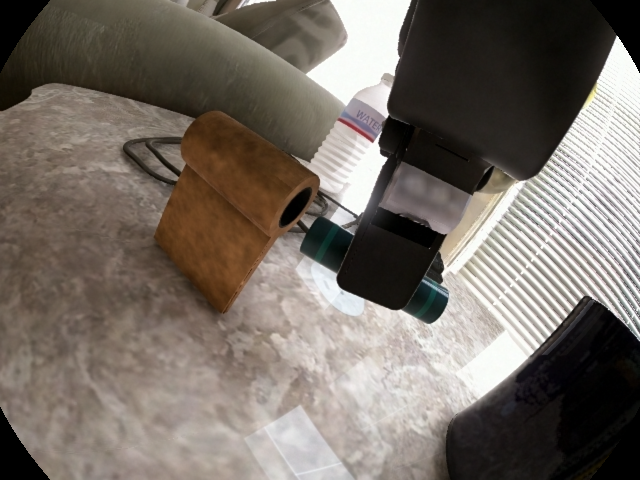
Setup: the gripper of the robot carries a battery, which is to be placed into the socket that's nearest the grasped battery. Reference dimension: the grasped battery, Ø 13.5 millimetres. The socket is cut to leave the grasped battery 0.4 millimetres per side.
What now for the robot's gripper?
Tilt the battery's tail end 9 degrees down in the image and 4 degrees towards the camera, pivoting on its leading end. Move the battery 4 mm up in the image and 2 mm towards the camera. Then guide it straight in.
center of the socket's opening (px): [295, 207]
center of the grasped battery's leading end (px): [308, 232]
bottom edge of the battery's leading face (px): [298, 251]
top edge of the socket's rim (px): [310, 190]
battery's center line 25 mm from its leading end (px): [377, 272]
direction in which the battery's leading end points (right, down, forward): [-0.86, -0.50, 0.08]
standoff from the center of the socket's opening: 8 mm
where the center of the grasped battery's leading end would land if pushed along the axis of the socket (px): [290, 218]
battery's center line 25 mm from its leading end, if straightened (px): [371, 282]
